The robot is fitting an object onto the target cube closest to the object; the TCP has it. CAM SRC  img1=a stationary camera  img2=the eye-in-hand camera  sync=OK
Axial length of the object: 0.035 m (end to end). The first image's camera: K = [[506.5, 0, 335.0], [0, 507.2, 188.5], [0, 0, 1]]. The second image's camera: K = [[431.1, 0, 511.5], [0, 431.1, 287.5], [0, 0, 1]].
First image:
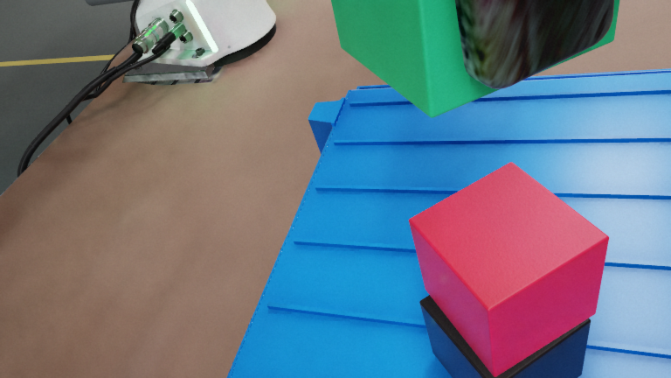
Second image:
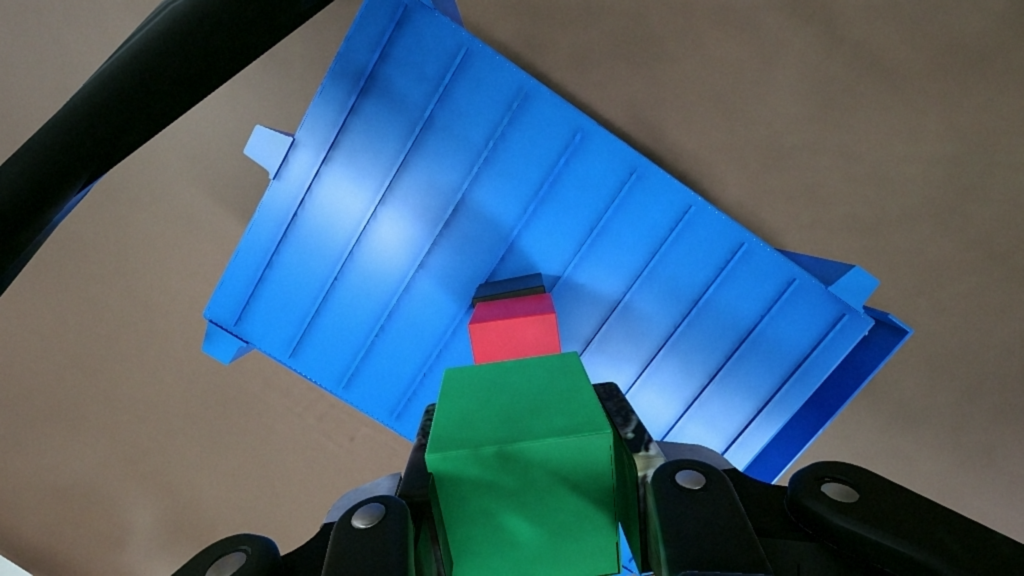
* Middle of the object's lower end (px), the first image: [463, 45]
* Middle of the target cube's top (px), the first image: [501, 226]
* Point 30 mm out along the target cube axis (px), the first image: [497, 138]
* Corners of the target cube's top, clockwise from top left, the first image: [406, 218], [511, 159], [611, 236], [488, 311]
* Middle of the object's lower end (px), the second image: [518, 416]
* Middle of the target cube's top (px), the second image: [517, 360]
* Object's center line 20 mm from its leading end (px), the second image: [524, 466]
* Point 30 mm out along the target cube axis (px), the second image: [516, 394]
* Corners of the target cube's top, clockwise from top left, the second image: [466, 324], [556, 312], [567, 395], [481, 406]
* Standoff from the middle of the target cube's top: 54.7 mm
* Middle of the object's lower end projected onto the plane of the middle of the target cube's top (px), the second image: [520, 347]
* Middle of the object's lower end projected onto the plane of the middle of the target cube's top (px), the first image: [480, 232]

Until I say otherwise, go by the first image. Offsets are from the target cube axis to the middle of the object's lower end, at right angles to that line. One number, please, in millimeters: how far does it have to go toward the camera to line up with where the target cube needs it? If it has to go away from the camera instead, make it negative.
-1.5 mm

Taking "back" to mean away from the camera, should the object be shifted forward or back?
back

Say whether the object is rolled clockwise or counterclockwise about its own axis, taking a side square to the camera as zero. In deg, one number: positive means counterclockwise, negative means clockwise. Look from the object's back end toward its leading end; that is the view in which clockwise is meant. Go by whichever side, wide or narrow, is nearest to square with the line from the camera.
33

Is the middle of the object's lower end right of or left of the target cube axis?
Left

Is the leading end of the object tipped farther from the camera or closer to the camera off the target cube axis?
Closer

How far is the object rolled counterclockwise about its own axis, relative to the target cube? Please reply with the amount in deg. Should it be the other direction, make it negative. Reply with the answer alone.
-1

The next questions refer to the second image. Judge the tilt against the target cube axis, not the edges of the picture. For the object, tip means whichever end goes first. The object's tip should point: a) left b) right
b

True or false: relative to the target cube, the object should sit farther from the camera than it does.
True

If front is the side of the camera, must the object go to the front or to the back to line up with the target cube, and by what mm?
To the back, 5.4 mm.
